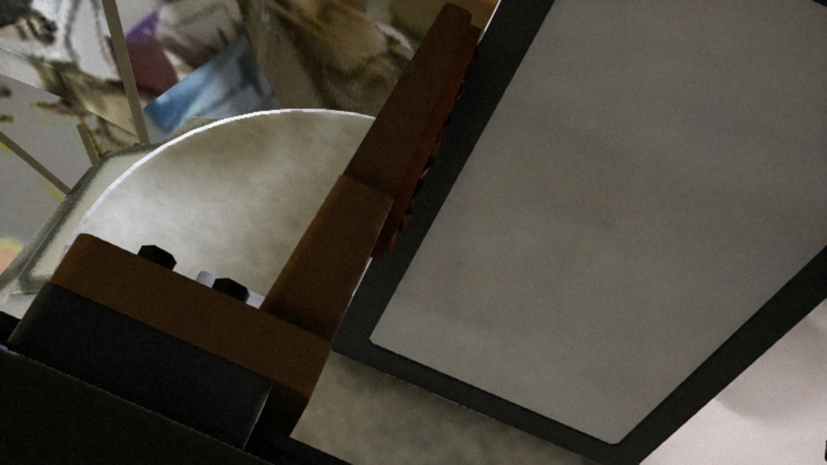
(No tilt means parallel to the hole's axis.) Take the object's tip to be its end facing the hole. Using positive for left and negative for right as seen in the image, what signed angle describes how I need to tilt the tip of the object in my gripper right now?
-2.1°
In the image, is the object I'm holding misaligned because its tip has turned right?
No
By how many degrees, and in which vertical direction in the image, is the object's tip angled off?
9.1° down
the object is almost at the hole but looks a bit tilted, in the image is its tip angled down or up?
its tip is angled down.
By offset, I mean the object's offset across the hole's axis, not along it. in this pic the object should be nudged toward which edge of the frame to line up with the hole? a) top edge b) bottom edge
a
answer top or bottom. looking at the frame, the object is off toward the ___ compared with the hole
bottom
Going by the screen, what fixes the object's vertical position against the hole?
Bring it higher
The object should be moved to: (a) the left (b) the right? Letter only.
a
